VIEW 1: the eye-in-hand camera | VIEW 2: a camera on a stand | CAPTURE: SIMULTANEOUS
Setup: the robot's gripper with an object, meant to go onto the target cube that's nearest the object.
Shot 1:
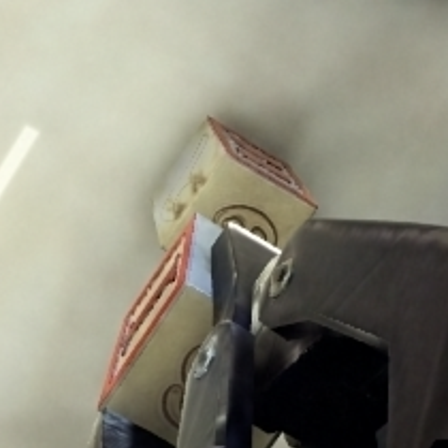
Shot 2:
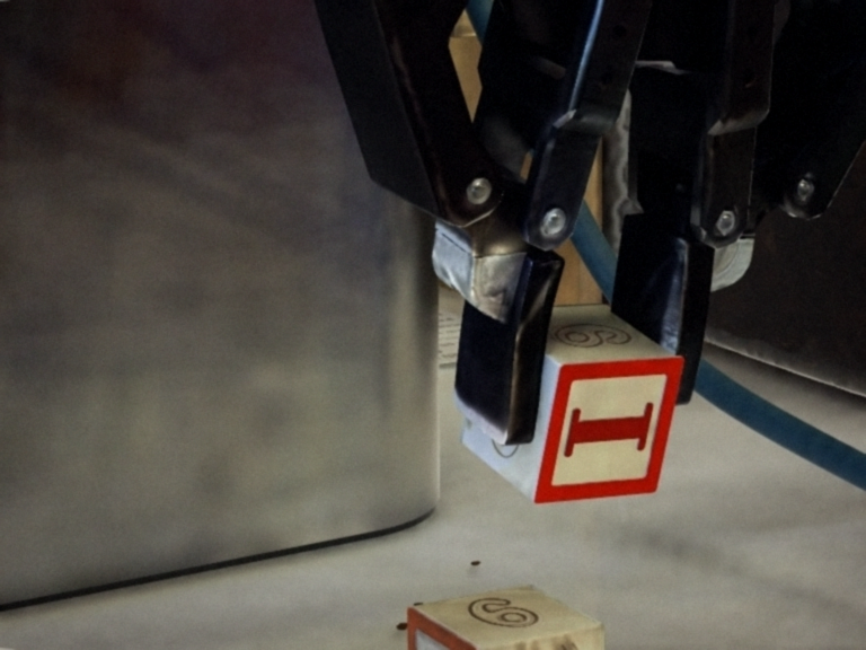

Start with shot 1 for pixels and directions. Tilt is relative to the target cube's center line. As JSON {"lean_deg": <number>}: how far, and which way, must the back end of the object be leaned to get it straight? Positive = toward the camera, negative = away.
{"lean_deg": -5}
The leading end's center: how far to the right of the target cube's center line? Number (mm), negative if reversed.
-11.0
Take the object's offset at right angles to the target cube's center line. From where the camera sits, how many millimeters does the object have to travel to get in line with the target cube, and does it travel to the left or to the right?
11.0 mm, to the right
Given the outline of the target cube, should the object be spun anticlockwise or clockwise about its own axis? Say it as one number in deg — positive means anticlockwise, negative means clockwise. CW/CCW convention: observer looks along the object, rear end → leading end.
-1
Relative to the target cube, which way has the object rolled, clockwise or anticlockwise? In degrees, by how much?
Anticlockwise, 1 deg
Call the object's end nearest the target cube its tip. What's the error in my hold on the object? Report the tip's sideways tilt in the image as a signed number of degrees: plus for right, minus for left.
10°
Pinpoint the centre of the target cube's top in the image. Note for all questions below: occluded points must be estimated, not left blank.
(241, 227)
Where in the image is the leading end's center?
(219, 302)
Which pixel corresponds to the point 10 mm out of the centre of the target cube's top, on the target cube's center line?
(249, 245)
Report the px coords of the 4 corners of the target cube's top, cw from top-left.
(226, 151), (320, 207), (255, 300), (159, 248)
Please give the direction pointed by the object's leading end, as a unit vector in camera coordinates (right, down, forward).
[-0.02, -0.18, 0.98]
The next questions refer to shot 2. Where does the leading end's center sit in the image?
(556, 467)
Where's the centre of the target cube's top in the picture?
(504, 614)
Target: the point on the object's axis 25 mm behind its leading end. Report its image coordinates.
(577, 353)
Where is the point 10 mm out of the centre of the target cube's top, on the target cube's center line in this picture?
(504, 568)
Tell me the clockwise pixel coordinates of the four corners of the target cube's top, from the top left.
(405, 605), (531, 582), (606, 624), (476, 649)
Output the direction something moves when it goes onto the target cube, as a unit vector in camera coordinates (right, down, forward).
[0.01, 0.97, 0.23]
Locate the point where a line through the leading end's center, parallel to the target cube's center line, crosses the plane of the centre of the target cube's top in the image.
(556, 622)
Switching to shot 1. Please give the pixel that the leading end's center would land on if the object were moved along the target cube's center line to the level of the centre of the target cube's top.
(197, 232)
